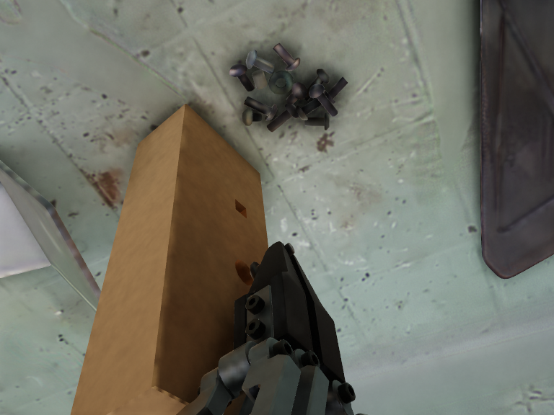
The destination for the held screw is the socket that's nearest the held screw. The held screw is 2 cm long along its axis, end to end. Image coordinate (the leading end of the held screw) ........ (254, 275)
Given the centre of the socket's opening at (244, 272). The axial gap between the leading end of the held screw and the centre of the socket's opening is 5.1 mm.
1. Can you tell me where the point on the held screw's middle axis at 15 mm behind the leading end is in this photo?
(283, 256)
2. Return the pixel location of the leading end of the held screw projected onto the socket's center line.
(253, 266)
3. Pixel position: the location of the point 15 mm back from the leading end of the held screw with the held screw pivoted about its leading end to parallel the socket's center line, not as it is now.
(283, 256)
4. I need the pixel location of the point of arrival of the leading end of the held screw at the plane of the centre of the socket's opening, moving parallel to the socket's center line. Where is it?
(244, 281)
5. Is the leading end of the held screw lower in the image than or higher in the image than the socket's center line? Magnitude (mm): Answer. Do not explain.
Lower, 3.1 mm
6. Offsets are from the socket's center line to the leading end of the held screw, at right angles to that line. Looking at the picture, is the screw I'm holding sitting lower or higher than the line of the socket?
lower
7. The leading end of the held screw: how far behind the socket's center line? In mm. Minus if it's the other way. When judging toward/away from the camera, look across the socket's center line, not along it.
-4.2
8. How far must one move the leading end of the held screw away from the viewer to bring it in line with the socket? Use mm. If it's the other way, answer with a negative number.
4.2
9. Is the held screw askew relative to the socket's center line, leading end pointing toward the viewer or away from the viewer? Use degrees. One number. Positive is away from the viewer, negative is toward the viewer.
0
